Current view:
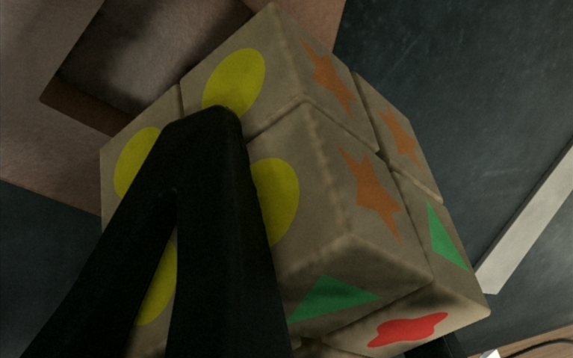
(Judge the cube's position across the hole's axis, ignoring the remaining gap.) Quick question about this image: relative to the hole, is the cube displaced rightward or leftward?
It's displaced rightward.

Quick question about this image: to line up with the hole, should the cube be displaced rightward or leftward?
It should be displaced leftward.

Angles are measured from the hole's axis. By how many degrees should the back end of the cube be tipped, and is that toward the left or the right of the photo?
15°, toward the right.

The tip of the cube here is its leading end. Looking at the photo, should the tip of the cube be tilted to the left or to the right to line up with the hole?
To the left.

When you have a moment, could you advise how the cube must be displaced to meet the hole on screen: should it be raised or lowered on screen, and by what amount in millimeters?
Lowered, 2.0 mm

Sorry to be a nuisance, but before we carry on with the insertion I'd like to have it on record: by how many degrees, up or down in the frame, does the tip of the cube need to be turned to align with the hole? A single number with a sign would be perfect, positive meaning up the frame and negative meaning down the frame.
-18°

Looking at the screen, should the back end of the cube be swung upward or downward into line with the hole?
upward

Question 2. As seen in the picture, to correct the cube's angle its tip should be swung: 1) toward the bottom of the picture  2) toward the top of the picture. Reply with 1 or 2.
1
